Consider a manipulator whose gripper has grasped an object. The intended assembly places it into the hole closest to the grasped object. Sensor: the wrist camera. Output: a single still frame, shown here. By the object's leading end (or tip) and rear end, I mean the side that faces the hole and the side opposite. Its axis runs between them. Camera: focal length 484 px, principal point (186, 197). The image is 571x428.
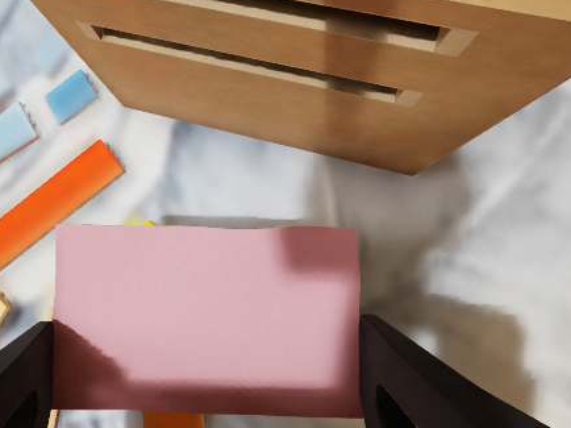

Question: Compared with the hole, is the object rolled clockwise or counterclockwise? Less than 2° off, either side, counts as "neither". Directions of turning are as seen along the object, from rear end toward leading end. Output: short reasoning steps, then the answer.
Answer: Across its leading end, its midline runs from (58, 224) to (353, 225)
Matched to the hole, that would run from (64, 223) to (357, 225)
So it's rolled about 7° clockwise
Final answer: Clockwise
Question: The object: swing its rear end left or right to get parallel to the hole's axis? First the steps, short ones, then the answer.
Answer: Leading end at (203, 224)
30 mm back along its center line: (203, 356)
If it were straight, that would be at (166, 352)
The difference has a component of 36.4 px right
At about 4.42 px/mm, that's 36.4 / 4.42 = 8.2 mm
Its rear end leans asin(8.2 / 30) = 16° that way, so its leading end points left
Final answer: Left
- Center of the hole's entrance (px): (237, 62)
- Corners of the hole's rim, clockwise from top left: (89, 24), (404, 90), (394, 103), (101, 40)
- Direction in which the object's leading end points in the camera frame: [0.00, -1.00, 0.03]
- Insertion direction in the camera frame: [0.28, -0.96, 0.09]
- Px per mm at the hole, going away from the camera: 1.6
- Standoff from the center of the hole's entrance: 39.5 mm
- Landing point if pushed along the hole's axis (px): (249, 65)
